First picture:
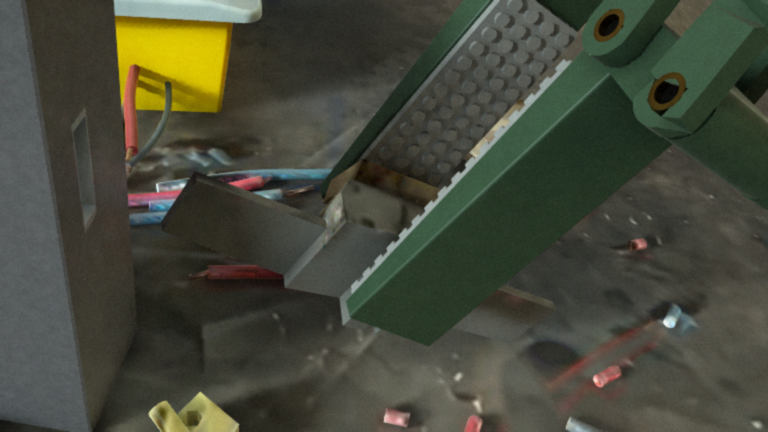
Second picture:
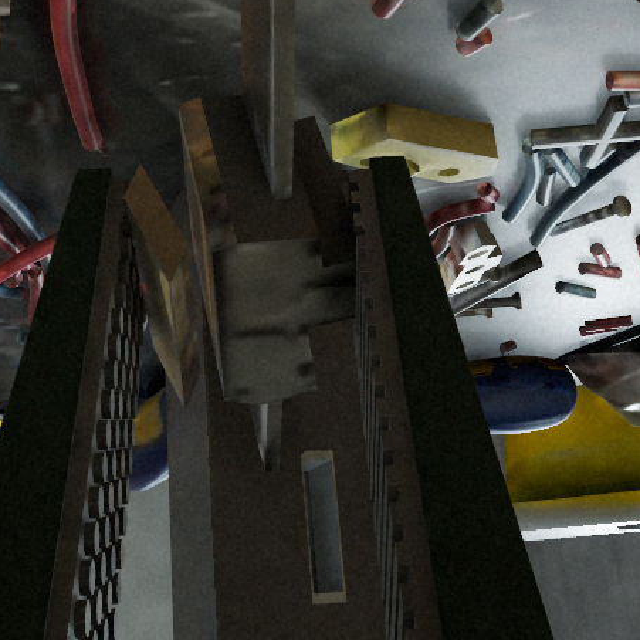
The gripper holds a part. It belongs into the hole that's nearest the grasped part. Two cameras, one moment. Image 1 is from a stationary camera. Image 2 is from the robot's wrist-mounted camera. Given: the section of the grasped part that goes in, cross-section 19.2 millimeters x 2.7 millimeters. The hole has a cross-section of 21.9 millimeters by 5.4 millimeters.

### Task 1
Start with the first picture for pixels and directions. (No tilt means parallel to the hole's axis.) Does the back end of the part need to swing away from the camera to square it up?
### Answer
No
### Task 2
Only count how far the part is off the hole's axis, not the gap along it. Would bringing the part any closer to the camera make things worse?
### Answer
No
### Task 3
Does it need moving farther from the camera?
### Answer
No.
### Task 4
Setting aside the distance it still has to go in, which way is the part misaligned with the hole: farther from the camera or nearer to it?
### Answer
Farther
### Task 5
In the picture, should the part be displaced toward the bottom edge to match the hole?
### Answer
No
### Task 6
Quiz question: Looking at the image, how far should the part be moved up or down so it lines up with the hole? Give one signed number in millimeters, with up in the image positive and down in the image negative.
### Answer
+2.3 mm
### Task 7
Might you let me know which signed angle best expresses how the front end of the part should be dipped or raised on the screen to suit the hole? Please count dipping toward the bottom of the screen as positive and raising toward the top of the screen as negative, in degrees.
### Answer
+8°
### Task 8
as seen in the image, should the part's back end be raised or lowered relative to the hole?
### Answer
it should be raised.
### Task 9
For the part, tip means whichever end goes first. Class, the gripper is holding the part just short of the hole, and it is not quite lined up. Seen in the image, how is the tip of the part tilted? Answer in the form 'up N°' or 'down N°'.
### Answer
up 8°
